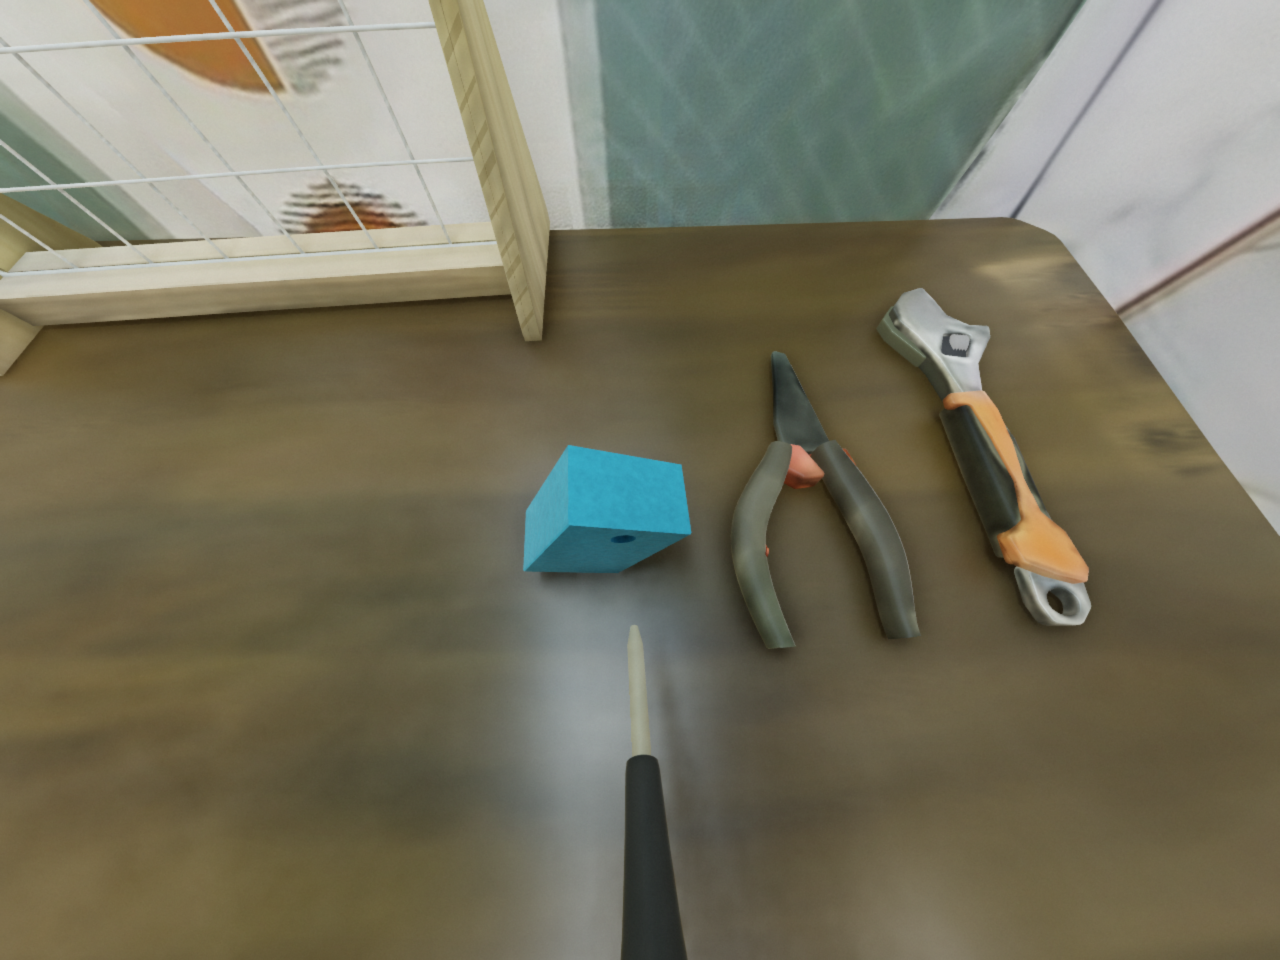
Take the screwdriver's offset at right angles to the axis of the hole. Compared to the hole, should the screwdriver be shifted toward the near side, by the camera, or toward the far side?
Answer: Toward the far side, 3.8 mm.
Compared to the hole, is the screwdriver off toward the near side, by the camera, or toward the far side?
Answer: Toward the near side, 3.8 mm.
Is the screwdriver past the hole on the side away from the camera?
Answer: No
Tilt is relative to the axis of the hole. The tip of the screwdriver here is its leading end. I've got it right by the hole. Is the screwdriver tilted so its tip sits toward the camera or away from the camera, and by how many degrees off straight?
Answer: Tip away from the camera, 25.6°
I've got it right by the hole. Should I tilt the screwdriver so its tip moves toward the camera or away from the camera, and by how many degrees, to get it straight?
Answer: Tip toward the camera, 25.6°
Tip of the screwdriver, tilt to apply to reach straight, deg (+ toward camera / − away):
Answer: 25.6°
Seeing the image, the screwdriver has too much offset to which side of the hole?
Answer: The right
